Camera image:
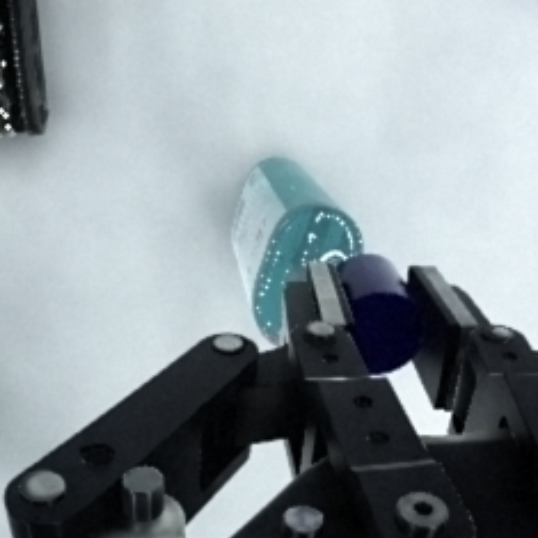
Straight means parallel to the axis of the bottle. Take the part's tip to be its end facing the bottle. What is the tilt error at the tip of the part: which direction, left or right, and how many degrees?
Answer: Right, 7°
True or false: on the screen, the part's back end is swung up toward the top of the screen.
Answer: False
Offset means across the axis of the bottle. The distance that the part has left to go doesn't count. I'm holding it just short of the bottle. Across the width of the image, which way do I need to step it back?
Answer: To the left.
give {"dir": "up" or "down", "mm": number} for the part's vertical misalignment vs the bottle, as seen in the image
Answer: {"dir": "up", "mm": 6}
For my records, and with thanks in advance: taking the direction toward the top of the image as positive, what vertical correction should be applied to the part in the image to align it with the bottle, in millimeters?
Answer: -6 mm
